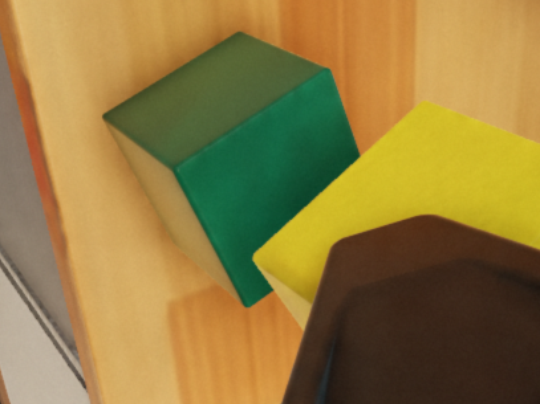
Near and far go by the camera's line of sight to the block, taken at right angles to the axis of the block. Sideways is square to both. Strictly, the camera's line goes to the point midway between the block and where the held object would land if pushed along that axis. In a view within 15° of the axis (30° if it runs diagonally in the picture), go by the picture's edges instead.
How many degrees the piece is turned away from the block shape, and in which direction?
9° counterclockwise

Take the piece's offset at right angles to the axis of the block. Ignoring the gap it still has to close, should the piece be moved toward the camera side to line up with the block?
No

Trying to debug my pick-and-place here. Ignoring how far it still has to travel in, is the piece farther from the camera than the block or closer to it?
Closer

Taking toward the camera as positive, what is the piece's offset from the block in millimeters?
3.1 mm
